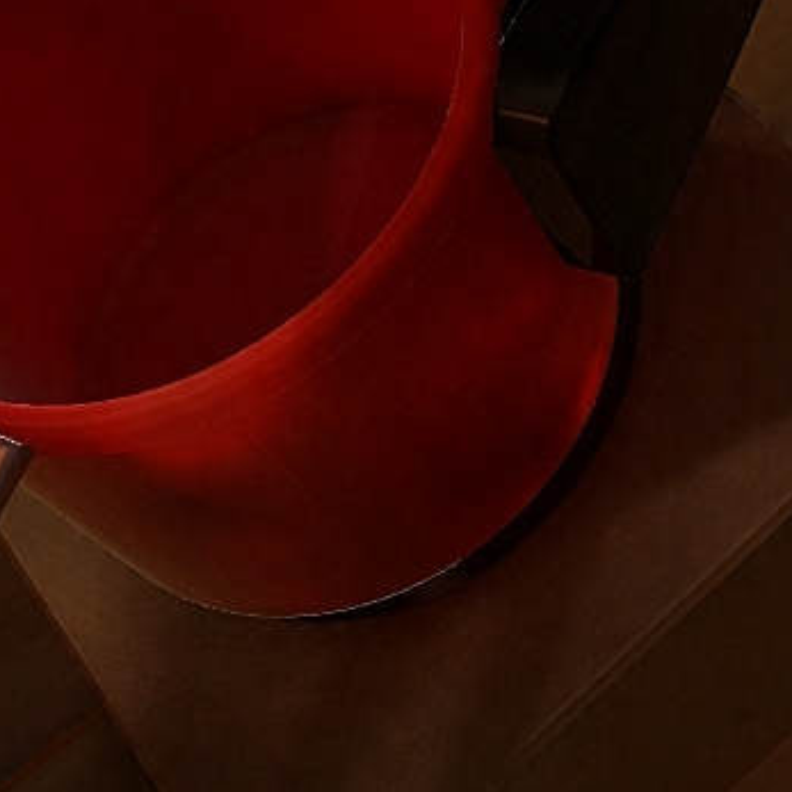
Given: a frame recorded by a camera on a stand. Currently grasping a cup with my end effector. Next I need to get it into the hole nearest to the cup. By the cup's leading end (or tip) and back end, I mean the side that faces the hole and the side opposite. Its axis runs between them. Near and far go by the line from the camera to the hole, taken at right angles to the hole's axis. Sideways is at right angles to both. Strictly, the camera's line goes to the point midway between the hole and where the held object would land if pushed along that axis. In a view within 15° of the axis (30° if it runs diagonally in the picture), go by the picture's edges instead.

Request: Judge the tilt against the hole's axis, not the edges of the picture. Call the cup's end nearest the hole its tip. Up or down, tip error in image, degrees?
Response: Down 5°
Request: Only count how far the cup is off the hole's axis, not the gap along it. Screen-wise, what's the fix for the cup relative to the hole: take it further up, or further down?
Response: Take it further up on the screen.
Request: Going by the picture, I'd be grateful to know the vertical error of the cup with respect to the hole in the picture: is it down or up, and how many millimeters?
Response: Down, 1.7 mm
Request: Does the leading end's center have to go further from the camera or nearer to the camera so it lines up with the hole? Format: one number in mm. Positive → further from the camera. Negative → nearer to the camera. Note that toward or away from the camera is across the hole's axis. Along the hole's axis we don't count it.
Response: 2.8
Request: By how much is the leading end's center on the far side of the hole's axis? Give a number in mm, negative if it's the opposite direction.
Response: -2.8
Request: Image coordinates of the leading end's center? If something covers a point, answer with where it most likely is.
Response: (334, 337)
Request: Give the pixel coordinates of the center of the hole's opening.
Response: (360, 332)
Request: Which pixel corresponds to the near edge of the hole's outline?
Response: (556, 508)
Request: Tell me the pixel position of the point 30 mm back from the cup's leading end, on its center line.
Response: (171, 138)
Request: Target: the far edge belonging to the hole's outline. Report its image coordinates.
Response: (193, 184)
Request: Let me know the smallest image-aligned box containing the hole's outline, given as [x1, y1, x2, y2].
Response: [104, 78, 640, 622]
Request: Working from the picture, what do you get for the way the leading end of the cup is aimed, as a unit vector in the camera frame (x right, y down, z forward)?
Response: [0.30, 0.50, 0.81]
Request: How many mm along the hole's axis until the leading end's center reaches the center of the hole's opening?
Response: 6.2 mm
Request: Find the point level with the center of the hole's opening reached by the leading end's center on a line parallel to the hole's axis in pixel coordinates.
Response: (366, 366)
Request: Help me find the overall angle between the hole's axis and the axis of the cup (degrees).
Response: 6°
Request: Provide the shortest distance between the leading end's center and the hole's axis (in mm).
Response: 3.3 mm
